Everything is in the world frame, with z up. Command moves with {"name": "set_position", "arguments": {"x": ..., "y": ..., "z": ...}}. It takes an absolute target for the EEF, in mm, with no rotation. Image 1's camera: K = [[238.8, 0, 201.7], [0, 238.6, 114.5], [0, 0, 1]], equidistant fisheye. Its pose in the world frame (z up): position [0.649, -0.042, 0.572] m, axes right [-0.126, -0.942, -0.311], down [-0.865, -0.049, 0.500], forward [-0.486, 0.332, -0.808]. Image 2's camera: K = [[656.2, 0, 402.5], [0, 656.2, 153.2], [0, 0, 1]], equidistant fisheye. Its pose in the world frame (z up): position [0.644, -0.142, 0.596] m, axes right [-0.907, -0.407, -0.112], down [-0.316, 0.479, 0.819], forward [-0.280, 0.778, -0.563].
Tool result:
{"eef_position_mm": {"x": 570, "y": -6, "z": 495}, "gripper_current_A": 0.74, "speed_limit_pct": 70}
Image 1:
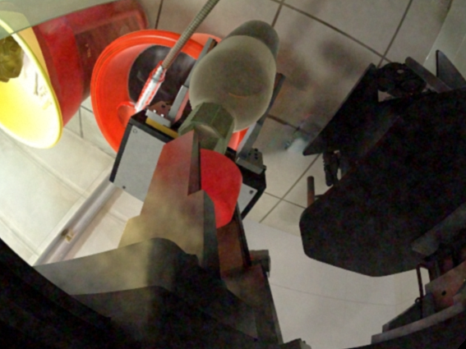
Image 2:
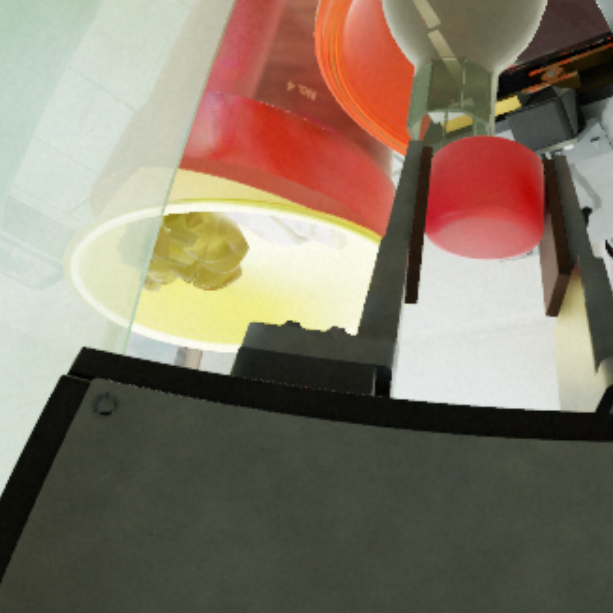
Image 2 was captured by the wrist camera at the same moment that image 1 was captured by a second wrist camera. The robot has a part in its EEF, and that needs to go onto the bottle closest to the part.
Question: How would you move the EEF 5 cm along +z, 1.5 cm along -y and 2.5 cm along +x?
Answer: {"name": "set_position", "arguments": {"x": 595, "y": -21, "z": 545}}

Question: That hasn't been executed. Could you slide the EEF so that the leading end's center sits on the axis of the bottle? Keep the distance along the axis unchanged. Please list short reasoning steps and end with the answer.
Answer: Now at {"x": 570, "y": -6, "z": 495}
Move by {"x": 8, "y": 7, "z": 0}
x: 570 + 8 = 578
y: -6 + 7 = 1
z: 495 + 0 = 495
Answer: {"name": "set_position", "arguments": {"x": 578, "y": 1, "z": 495}}
